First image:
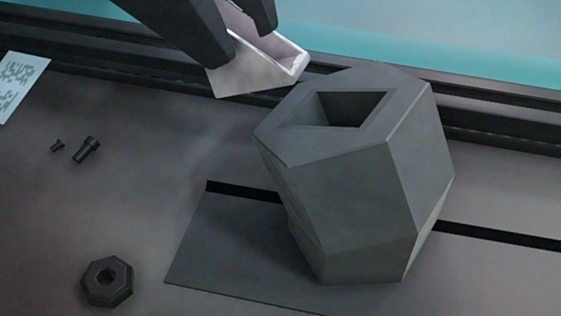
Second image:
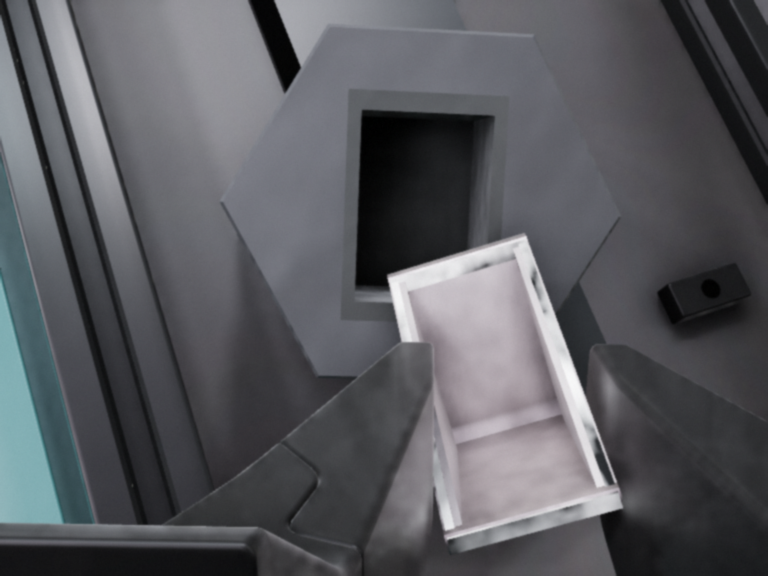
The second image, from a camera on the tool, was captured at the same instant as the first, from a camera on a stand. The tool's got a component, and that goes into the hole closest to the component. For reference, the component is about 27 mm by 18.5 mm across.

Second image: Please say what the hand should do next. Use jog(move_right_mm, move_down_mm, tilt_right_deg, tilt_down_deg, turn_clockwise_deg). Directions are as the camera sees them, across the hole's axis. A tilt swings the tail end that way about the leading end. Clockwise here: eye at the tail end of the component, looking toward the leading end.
jog(-6.4, -17.9, 7, 0, 20)
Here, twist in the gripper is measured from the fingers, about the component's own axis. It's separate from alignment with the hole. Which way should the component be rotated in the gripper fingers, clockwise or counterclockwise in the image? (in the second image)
Clockwise
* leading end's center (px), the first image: [264, 79]
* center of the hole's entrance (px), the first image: [336, 108]
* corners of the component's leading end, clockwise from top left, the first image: [236, 75], [311, 60], [295, 84], [216, 98]
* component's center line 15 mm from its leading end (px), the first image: [249, 34]
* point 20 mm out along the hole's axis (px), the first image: [315, 53]
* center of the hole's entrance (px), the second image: [424, 209]
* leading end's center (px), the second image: [484, 349]
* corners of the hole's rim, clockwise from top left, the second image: [361, 109], [494, 115], [484, 305], [354, 301]
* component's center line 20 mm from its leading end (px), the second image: [494, 387]
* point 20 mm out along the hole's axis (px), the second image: [442, 217]
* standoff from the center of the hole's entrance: 15.7 mm
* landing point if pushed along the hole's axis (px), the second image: [466, 328]
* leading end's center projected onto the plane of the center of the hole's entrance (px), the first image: [281, 119]
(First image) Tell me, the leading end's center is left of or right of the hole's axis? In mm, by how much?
17.7 mm left
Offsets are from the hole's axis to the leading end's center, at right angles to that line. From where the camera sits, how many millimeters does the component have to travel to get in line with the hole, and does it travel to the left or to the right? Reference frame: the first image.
17.7 mm, to the right
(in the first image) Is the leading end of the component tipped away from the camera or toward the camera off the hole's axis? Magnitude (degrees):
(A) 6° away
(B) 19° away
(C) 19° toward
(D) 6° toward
D
